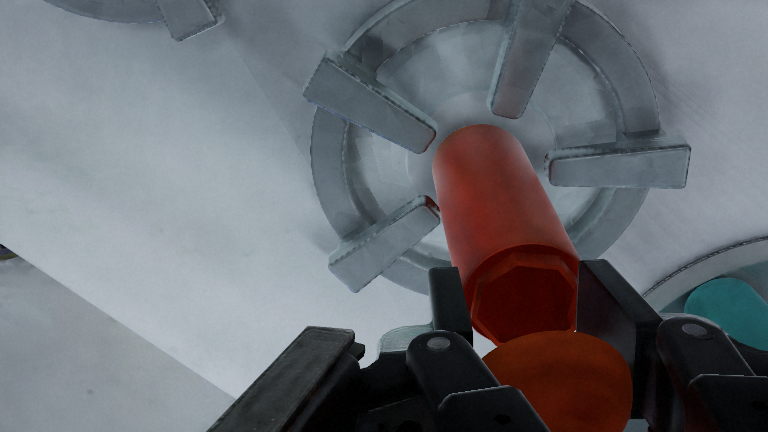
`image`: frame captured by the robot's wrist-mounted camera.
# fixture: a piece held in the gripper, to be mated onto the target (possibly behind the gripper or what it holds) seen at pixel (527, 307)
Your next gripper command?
Swing the piece's back end 4 degrees towards the camera, pivoting on its leading end. Move the piece 4.4 mm away from the camera. Then push it straight on.
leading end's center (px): (545, 391)
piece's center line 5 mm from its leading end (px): (550, 410)
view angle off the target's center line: 38 degrees
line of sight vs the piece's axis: 48 degrees
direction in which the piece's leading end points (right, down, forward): [0.00, -0.53, 0.85]
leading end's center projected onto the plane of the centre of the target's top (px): (522, 294)
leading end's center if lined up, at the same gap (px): (551, 406)
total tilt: 4 degrees
